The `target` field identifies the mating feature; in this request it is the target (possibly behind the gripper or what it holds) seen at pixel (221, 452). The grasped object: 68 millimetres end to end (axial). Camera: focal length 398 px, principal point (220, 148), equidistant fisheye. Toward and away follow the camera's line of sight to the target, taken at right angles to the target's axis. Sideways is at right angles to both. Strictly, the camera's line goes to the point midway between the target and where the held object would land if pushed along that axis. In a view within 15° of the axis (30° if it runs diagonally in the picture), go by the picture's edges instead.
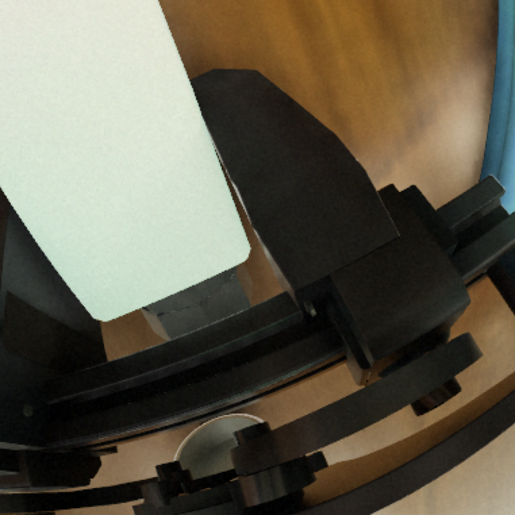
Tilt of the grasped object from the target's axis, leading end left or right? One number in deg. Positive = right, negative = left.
0
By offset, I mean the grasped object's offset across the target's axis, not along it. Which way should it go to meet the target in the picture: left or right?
Left
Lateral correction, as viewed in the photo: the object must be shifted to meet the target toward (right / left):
Left
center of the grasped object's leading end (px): (204, 308)
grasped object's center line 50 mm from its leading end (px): (87, 76)
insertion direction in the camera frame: [0.41, 0.90, 0.15]
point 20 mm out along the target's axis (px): (184, 404)
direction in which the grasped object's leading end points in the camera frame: [0.41, 0.90, 0.15]
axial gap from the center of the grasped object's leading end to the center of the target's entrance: 40.1 mm
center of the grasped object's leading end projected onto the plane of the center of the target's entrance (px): (273, 425)
